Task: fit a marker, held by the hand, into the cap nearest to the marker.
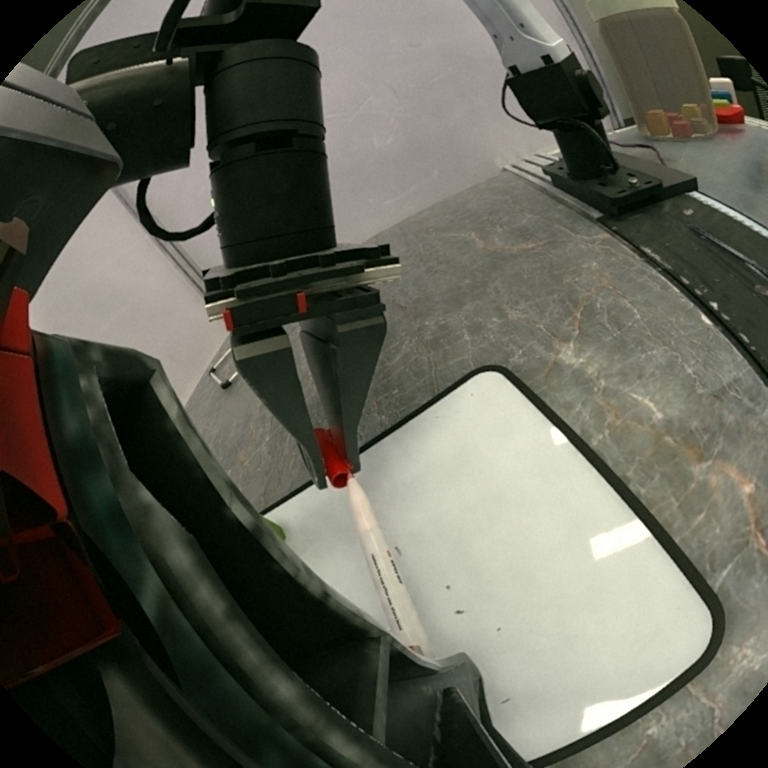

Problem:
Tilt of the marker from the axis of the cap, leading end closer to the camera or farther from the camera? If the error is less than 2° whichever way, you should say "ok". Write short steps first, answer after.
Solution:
Leading end at (349,474)
50 mm back along its center line: (385,574)
If it were straight, that would be at (400,560)
The difference has a component of 6.4 px farther from the camera
At about 1.31 px/mm, that's 6.4 / 1.31 = 4.9 mm
Its rear end leans asin(4.9 / 50) = 6° that way, so its leading end points closer to the camera
Final answer: closer

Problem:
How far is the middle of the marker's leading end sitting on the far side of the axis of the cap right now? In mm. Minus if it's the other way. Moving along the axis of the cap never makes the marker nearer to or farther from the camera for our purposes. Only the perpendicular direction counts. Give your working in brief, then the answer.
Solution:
Leading end at (349,474), cap at (341,480)
Gap along the axis ≈ 5.3 mm
Pushed straight in, it lands at (345,466)
Its miss has a component of 10.2 px closer to the camera
Scale that way ≈ 1.56 px/mm
Offset = 10.2 / 1.56 = 6.5 mm
Final answer: -6.5

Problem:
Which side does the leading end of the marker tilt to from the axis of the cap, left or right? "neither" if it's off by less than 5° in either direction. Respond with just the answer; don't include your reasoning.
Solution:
right
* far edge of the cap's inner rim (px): (344,486)
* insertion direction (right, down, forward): [-0.42, -0.41, 0.81]
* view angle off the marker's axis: 50°
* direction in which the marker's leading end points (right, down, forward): [-0.31, -0.54, 0.78]
